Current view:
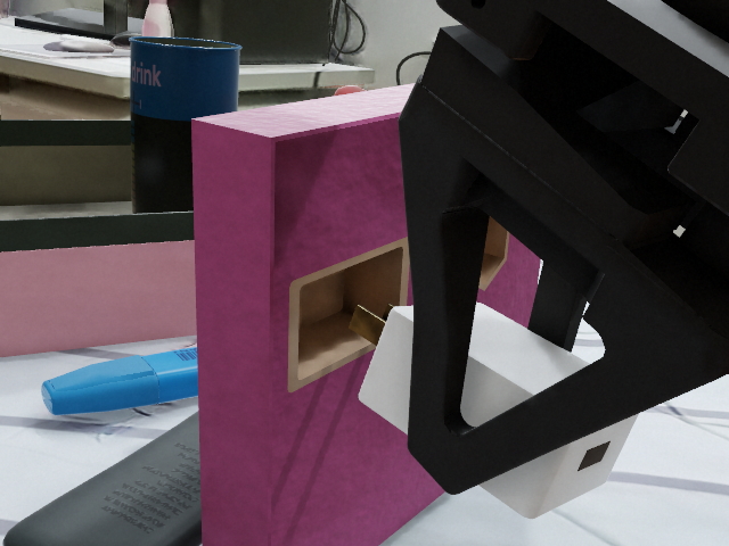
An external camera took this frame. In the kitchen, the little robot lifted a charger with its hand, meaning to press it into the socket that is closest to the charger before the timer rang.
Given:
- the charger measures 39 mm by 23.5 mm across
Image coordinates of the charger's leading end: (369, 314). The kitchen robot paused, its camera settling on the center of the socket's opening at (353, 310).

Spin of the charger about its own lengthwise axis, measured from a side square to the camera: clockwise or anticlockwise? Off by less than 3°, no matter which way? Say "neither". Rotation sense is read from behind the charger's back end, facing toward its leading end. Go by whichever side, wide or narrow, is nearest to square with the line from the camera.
Anticlockwise

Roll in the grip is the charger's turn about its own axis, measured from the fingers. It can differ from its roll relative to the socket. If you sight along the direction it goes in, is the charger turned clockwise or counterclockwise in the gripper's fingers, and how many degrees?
Clockwise, 9.8 degrees

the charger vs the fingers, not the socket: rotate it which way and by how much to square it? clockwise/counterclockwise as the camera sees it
counterclockwise, 9.8°

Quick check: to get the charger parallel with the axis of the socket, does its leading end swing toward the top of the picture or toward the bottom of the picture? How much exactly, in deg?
Down, 10.2°

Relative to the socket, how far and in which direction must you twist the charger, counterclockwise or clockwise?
Twist it 14.5° counterclockwise.

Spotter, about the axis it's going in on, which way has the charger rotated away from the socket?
Clockwise

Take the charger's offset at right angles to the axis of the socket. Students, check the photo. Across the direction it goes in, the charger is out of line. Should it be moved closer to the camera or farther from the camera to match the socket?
Closer

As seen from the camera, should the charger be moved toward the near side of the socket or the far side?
near
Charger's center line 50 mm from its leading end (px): (534, 418)
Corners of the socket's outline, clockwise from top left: (299, 286), (403, 245), (397, 330), (297, 381)
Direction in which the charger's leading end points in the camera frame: [-0.72, -0.42, 0.56]
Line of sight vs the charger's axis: 58.0°
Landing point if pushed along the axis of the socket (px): (364, 313)
